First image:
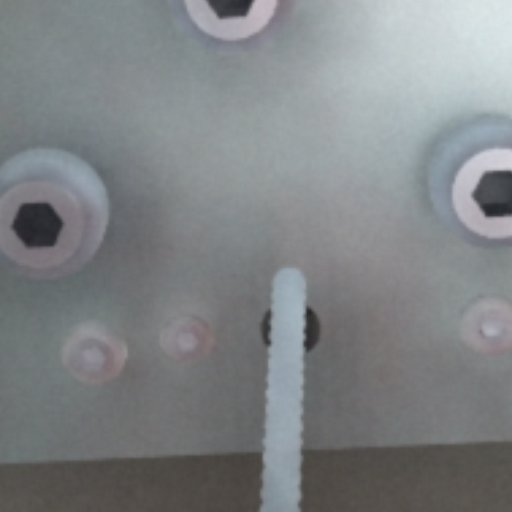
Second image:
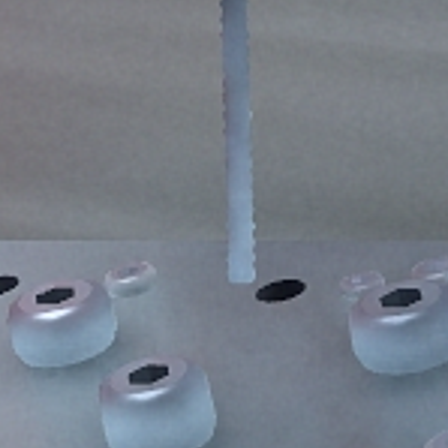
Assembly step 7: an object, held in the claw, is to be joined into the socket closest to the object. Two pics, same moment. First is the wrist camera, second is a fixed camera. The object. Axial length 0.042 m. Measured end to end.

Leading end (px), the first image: (289, 277)
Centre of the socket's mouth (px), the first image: (290, 329)
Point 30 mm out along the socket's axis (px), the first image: (287, 483)
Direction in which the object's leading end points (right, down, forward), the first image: [0.06, -0.51, 0.86]
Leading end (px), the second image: (241, 281)
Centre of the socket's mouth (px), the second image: (280, 291)
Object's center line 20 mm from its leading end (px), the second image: (237, 110)
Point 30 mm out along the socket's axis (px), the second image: (229, 57)
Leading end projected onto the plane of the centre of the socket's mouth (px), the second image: (250, 320)
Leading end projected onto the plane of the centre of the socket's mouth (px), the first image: (290, 259)
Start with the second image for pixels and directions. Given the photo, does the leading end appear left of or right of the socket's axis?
Left
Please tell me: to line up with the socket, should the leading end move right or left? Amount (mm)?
4.2 mm right
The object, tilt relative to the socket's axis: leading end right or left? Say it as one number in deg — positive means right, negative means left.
-11
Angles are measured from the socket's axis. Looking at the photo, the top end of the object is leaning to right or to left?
right
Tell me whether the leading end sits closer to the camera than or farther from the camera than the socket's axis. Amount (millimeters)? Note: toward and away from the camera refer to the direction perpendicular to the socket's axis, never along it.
6.4 mm closer
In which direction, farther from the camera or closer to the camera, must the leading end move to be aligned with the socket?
Farther
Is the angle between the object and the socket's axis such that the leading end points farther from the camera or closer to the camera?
Closer
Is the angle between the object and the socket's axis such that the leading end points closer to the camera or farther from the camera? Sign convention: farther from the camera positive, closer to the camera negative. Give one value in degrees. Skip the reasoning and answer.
-15
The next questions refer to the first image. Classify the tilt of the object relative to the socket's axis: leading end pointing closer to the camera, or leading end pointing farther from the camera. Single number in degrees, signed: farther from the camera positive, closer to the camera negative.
-18
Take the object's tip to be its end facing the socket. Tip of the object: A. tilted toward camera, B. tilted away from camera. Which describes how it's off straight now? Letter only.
A
